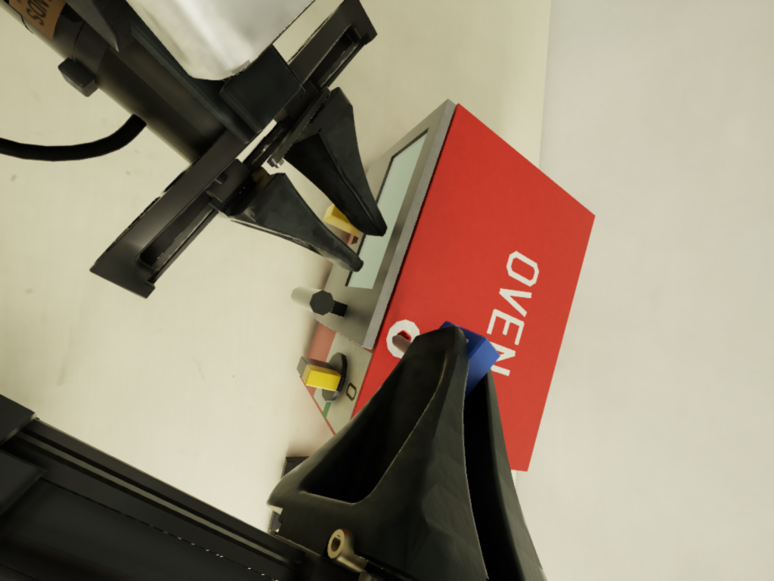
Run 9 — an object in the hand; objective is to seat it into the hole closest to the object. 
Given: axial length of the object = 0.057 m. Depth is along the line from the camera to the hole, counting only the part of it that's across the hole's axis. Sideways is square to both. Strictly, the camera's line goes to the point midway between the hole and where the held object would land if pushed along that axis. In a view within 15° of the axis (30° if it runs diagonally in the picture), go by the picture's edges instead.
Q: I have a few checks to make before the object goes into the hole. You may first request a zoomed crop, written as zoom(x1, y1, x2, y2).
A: zoom(340, 320, 440, 420)
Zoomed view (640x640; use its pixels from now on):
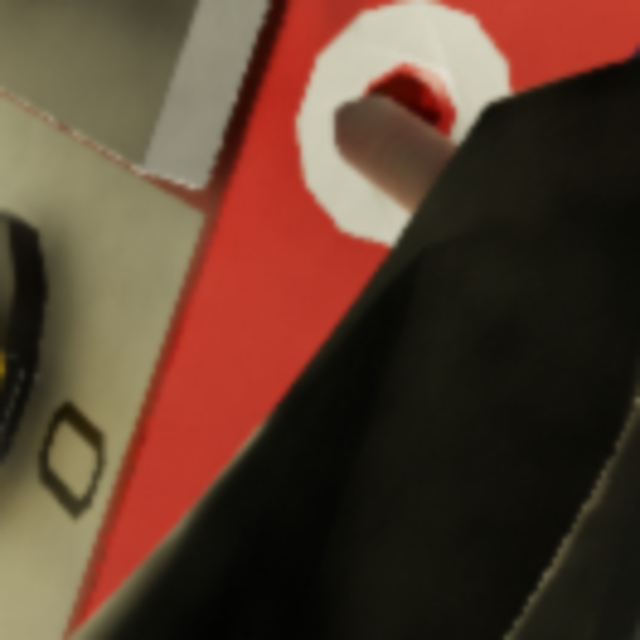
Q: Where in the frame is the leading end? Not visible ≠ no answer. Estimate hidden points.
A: (345, 114)
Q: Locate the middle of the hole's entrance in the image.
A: (408, 122)
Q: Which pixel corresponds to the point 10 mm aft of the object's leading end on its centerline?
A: (397, 152)
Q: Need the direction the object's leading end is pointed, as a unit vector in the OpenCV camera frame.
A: [-0.37, -0.14, 0.92]
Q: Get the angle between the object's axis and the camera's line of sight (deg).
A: 29
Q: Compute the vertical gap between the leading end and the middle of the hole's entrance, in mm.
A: 3.1
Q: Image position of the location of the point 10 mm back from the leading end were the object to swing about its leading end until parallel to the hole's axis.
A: (406, 139)
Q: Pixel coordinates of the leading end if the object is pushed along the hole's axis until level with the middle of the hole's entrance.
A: (327, 107)
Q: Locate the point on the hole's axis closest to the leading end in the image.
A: (427, 129)
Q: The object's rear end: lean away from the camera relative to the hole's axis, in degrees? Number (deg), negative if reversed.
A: -2
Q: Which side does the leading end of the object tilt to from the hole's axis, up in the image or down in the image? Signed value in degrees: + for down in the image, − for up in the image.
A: -7
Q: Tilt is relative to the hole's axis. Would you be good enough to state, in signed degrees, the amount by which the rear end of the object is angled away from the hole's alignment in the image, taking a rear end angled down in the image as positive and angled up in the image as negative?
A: +7°
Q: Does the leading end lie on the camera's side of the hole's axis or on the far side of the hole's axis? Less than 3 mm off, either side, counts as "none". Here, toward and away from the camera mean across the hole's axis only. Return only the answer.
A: camera's side
